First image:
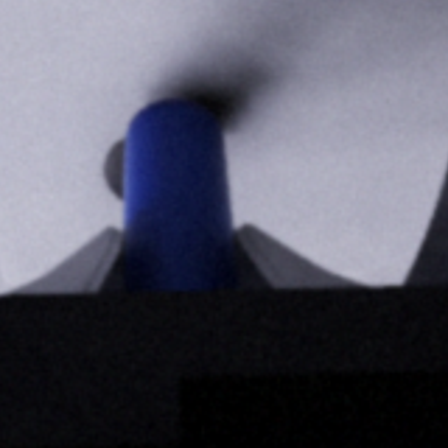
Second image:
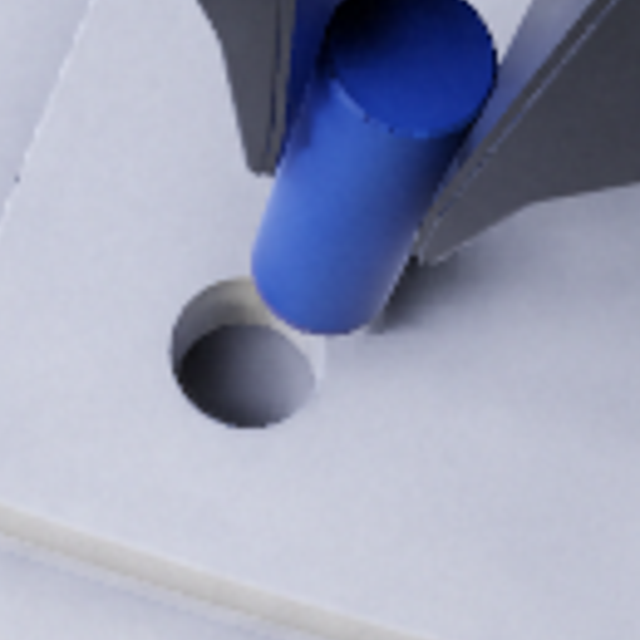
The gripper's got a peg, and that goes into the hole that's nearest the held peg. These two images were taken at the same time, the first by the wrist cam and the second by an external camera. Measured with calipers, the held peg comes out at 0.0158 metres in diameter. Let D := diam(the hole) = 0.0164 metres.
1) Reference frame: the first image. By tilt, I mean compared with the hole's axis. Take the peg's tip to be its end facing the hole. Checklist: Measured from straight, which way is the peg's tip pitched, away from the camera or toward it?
The tip is pitched 3° away from the camera.
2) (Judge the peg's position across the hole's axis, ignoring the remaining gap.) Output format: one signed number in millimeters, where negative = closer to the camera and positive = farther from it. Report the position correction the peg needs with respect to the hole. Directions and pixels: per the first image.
11.1
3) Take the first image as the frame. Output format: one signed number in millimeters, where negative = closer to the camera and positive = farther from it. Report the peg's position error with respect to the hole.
-11.1
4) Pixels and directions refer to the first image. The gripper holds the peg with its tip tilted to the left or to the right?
The tip is tilted to the left.
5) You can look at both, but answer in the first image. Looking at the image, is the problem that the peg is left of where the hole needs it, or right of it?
It's right of it.
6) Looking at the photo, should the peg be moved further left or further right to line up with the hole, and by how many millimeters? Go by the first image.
Further left, 2.8 mm
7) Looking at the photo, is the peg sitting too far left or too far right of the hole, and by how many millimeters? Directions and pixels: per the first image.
Too far right, 2.8 mm
